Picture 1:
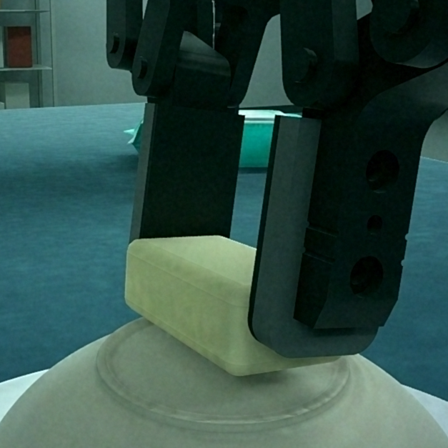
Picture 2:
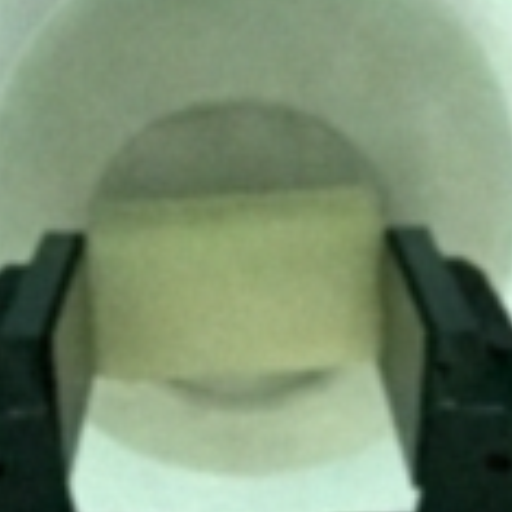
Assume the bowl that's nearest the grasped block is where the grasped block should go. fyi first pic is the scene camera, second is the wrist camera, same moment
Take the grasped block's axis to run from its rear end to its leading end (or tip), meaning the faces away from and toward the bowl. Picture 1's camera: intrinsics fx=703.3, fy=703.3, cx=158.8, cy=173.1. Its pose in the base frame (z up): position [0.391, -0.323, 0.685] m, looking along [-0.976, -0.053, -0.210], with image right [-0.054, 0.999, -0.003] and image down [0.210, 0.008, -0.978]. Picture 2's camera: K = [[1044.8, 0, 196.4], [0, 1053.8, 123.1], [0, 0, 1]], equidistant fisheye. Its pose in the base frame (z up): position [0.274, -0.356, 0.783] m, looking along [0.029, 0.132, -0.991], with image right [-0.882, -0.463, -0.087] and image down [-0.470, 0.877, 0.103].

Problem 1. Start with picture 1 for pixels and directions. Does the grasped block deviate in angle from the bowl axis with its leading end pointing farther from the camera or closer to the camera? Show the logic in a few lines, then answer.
If it were straight, the grasped block would be seen about 65° from end-on
It's seen about 71° from end-on
Its rear end leans 71 - 65 = 6° farther from the camera, so its leading end points closer to the camera
=> closer
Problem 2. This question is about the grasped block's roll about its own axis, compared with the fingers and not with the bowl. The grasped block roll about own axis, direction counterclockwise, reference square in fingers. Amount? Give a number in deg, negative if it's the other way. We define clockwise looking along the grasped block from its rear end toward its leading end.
3
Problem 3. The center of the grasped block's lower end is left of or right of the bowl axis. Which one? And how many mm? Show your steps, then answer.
Leading end at [223, 333], bowl at [221, 358]
Gap along the axis ≈ 5.3 mm
Pushed straight on, it lands at [223, 358]
Its miss has a component of 1.8 px right
Scale that way ≈ 5.09 px/mm
Offset = 1.8 / 5.09 = 0.4 mm
=> right, 0.4 mm
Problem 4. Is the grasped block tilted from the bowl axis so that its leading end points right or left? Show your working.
Leading end at [223, 333]
10 mm back along its center line: [227, 283]
If it were straight, that would be at [224, 285]
The difference has a component of 2.5 px right
At about 5.19 px/mm, that's 2.5 / 5.19 = 0.5 mm
Its rear end leans asin(0.5 / 10) = 3° that way, so its leading end points left
=> left
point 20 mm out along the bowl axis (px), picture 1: [223, 261]
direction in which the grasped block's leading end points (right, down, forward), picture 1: [-0.06, 0.99, 0.11]
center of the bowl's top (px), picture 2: [238, 257]
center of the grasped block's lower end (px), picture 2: [234, 267]
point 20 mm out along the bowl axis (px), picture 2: [231, 289]
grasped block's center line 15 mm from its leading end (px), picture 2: [236, 301]
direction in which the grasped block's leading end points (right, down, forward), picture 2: [0.02, -0.20, 0.98]
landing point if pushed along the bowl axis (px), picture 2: [236, 259]
